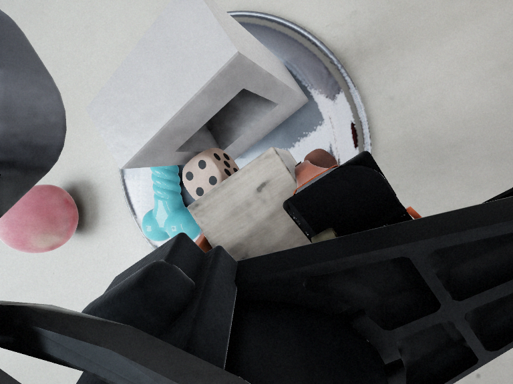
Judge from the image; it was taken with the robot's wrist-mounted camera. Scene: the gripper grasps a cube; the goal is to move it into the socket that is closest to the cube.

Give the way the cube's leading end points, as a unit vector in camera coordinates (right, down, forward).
[-0.54, -0.84, 0.06]

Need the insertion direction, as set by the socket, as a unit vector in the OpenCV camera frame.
[-0.54, -0.84, 0.11]

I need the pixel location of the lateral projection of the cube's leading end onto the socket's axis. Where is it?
(260, 171)

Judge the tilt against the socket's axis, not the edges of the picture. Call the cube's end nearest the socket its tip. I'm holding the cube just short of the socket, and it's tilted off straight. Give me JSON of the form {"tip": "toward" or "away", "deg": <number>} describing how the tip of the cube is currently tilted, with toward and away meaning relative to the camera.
{"tip": "toward", "deg": 3}

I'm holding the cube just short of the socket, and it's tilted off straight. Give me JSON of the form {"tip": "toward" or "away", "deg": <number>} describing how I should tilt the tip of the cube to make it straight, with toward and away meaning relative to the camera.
{"tip": "away", "deg": 3}

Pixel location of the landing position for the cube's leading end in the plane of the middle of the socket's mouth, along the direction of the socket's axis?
(210, 124)

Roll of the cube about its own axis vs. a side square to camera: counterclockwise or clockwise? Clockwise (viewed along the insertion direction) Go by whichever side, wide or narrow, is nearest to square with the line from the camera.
Counterclockwise

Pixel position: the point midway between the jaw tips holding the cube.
(267, 206)

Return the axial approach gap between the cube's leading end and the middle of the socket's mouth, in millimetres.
32.3

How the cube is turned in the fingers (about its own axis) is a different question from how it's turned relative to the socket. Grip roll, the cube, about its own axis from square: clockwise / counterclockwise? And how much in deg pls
2° clockwise

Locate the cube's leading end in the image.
(243, 175)

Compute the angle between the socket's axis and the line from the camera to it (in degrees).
70

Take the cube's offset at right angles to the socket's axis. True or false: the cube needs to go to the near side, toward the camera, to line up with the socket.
False

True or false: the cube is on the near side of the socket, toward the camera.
True

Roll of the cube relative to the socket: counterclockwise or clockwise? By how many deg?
9° clockwise

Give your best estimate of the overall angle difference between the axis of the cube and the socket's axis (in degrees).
3

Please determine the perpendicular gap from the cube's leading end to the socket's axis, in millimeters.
20.5
